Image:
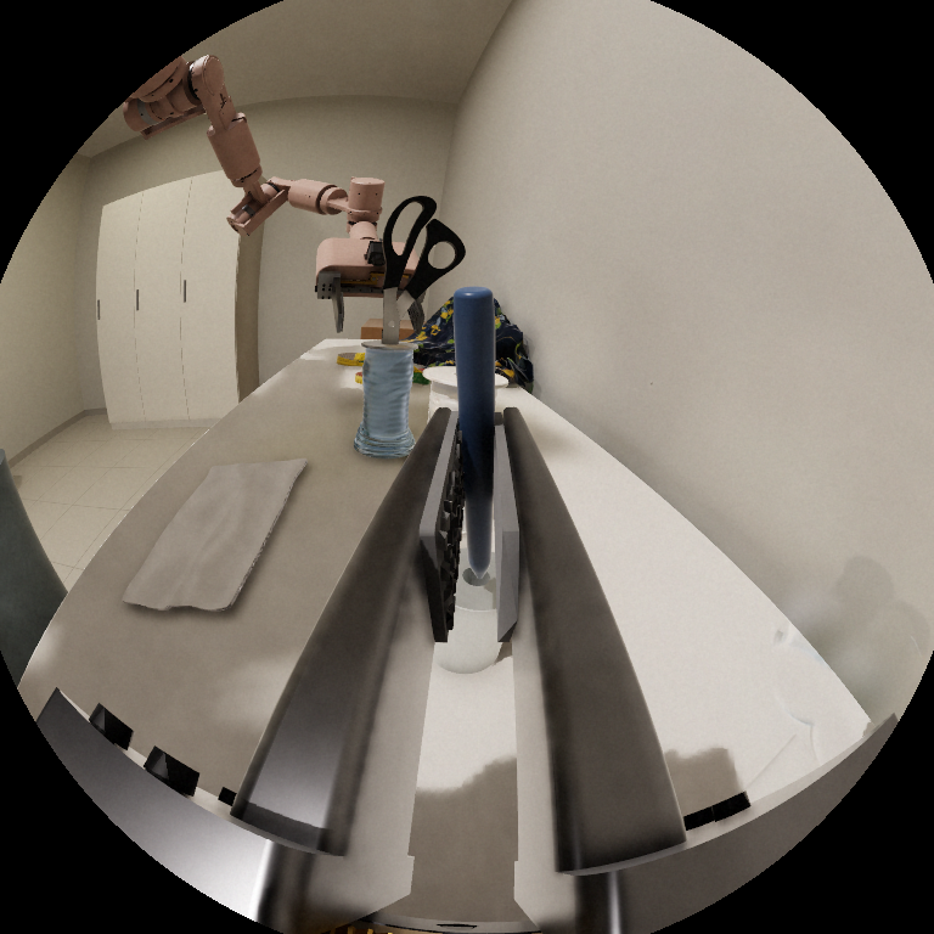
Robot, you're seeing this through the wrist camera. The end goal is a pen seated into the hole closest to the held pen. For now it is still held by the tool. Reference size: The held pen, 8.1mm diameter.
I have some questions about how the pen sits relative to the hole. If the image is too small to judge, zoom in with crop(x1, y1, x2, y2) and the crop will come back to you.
crop(410, 480, 600, 670)
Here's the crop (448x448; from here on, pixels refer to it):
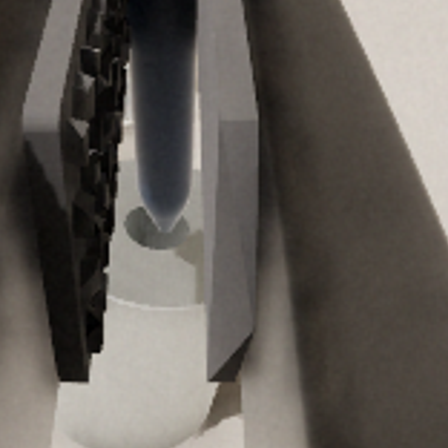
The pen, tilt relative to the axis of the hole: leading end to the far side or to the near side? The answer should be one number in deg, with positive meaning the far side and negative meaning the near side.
16
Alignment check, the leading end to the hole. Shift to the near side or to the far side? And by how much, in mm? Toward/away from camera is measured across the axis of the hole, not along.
8.3 mm to the far side
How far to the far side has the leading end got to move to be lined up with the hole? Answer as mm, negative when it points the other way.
8.3
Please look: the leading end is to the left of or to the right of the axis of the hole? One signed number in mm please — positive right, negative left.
1.5
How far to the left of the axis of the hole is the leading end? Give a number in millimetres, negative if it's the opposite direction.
-1.5
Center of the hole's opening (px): (156, 226)
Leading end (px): (165, 231)
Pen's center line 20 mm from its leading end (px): (164, 159)
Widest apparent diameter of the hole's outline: 66 px
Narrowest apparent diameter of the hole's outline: 45 px
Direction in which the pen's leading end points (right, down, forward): [0.04, 0.75, 0.66]
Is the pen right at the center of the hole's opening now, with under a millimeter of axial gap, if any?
No
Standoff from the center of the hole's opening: 7.3 mm
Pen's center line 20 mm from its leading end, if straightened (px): (185, 133)
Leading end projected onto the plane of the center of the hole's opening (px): (158, 262)
